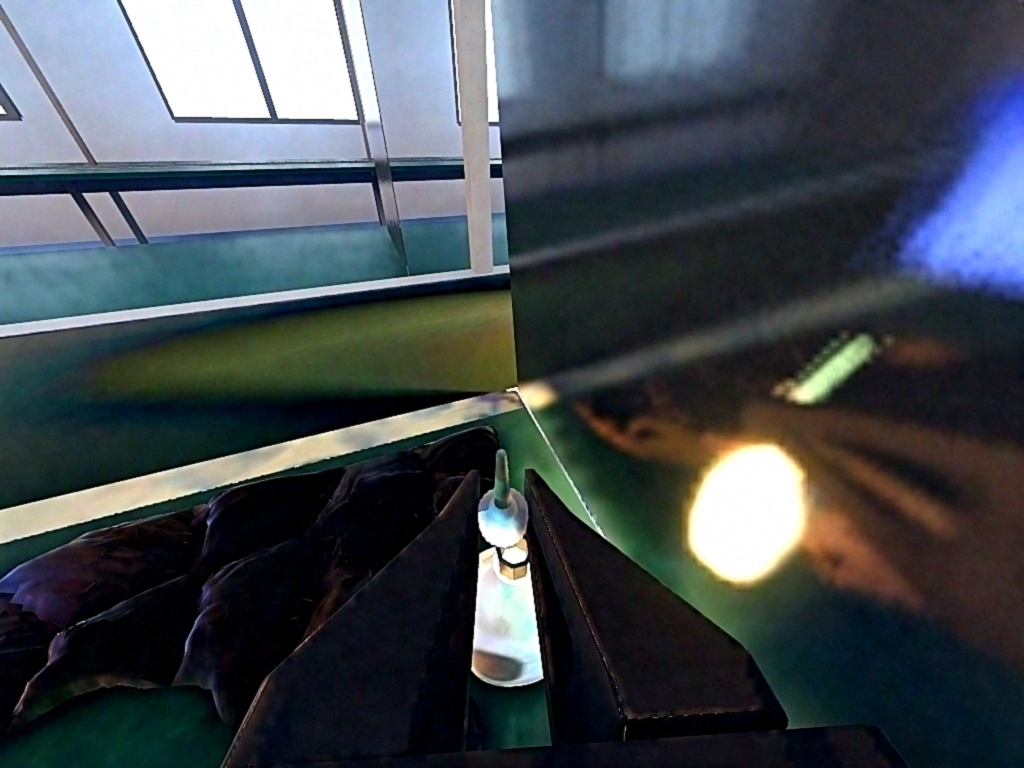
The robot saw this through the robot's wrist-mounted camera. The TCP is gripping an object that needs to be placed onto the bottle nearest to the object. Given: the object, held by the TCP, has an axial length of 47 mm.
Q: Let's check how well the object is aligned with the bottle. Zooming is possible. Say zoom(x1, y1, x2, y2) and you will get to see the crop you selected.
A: zoom(410, 360, 620, 570)
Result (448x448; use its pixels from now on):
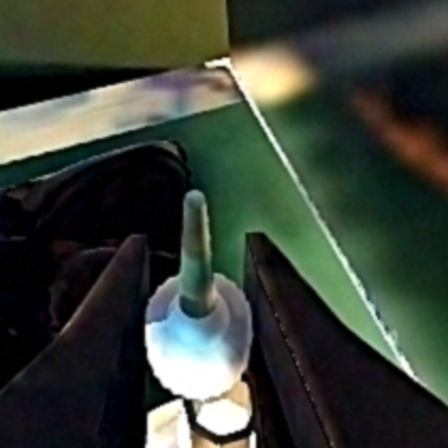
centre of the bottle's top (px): [223, 403]
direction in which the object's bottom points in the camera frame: [-0.01, 0.64, 0.77]
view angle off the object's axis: 18 deg
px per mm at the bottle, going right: 6.6
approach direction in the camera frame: [0.00, 0.81, 0.59]
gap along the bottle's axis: 4 mm
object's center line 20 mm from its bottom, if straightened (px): [197, 262]
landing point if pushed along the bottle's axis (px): [199, 358]
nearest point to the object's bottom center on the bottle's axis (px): [223, 389]

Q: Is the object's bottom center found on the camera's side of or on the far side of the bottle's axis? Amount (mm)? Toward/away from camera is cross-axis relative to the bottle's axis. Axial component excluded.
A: 7 mm to the far side

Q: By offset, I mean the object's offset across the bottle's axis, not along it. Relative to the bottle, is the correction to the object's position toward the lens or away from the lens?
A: Toward the lens

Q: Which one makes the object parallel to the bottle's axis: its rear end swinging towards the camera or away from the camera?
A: away
